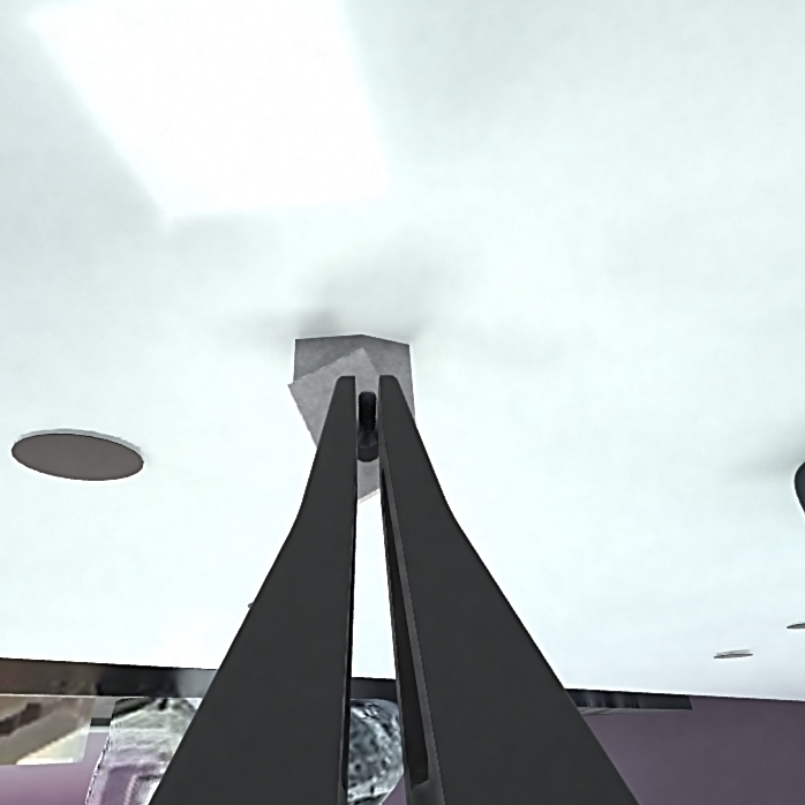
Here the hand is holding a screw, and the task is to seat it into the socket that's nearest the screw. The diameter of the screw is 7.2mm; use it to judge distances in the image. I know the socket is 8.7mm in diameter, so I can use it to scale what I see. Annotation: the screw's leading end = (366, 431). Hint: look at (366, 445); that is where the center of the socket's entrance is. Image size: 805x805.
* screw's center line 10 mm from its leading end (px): (367, 412)
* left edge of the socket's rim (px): (350, 445)
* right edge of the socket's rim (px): (382, 445)
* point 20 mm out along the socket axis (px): (367, 430)
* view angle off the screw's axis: 21.8°
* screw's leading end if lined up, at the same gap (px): (369, 417)
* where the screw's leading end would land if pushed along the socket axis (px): (364, 457)
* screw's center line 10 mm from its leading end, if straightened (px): (367, 421)
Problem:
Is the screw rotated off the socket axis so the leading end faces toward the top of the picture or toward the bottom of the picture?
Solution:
down
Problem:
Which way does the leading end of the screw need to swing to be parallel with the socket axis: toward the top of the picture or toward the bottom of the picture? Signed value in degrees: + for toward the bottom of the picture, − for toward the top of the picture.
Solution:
-11.0
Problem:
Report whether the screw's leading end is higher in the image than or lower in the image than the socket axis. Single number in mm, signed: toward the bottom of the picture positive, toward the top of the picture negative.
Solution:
+3.0
